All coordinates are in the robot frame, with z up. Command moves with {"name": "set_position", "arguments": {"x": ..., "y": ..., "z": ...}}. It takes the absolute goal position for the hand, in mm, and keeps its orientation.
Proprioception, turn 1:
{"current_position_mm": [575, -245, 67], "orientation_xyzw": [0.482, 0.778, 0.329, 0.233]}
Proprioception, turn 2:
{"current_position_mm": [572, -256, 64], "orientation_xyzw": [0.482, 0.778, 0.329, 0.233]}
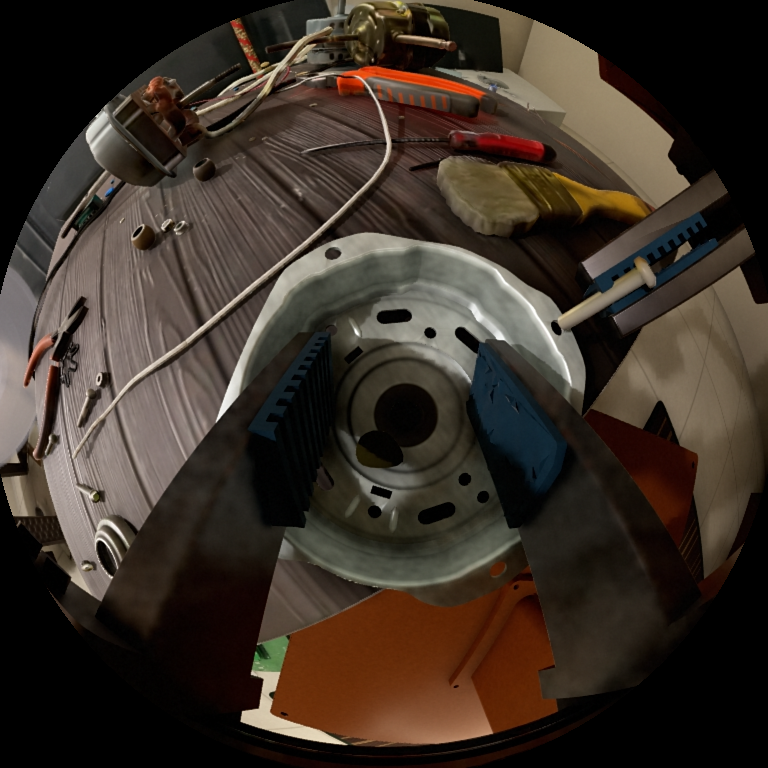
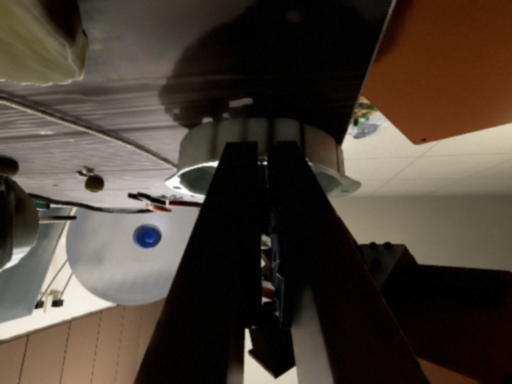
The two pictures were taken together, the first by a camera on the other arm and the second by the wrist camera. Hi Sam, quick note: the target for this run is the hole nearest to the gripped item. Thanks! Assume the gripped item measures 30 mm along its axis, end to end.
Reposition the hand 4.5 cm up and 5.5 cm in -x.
{"name": "set_position", "arguments": {"x": 517, "y": -256, "z": 109}}
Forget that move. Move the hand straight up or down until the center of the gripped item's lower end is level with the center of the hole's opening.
{"name": "set_position", "arguments": {"x": 572, "y": -256, "z": 62}}
